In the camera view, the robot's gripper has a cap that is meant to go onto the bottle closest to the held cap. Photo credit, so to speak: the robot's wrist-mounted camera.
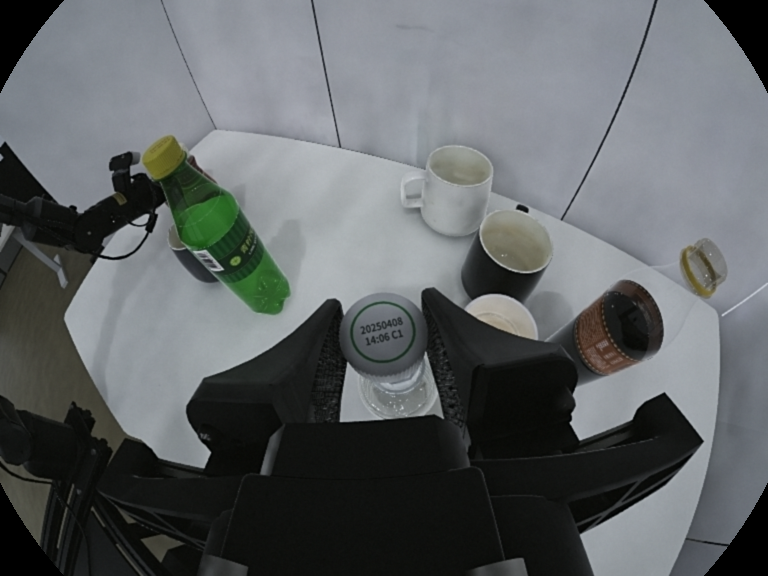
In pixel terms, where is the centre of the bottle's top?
(395, 359)
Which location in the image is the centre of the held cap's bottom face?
(385, 343)
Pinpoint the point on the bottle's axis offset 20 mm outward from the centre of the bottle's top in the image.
(394, 348)
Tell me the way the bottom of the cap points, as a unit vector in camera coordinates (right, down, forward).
[0.07, 0.46, 0.89]
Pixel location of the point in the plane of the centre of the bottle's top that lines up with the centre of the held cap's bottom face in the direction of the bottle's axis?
(389, 364)
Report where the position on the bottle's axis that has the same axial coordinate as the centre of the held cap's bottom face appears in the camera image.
(392, 337)
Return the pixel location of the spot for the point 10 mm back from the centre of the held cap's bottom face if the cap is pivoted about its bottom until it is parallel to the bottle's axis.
(383, 335)
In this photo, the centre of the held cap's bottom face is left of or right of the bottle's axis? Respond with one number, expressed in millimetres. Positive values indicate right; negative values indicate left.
-2.8
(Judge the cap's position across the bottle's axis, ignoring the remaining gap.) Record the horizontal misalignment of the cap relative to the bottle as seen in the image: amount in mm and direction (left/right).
2.8 mm left
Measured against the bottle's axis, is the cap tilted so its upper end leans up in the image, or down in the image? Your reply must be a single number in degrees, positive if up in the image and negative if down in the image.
0
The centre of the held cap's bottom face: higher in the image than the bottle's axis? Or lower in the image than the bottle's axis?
Lower
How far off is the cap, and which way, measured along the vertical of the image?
2.4 mm toward the bottom
